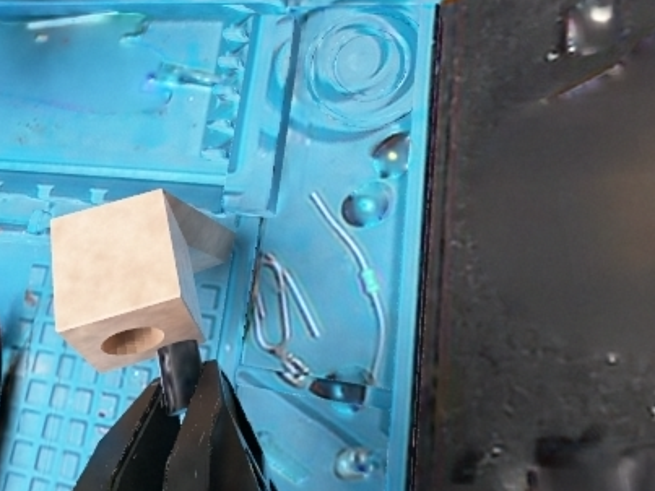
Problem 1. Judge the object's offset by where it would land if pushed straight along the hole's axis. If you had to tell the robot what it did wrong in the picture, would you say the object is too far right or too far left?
I'd say it's too far right.

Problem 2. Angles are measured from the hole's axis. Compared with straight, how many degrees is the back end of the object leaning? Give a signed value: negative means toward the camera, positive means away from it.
+11°
